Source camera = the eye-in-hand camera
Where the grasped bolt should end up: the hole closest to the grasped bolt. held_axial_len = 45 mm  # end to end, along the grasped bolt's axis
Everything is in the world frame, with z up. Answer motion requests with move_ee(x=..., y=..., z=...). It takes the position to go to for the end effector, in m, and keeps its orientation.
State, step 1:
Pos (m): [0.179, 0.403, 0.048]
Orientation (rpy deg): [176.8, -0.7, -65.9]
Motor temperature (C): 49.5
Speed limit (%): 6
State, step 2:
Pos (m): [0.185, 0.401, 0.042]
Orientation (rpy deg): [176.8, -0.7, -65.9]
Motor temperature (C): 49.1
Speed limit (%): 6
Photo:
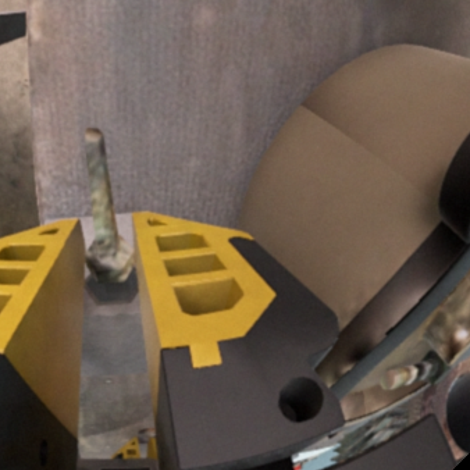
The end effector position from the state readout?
[0.185, 0.401, 0.042]
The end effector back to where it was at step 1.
move_ee(x=0.179, y=0.403, z=0.048)
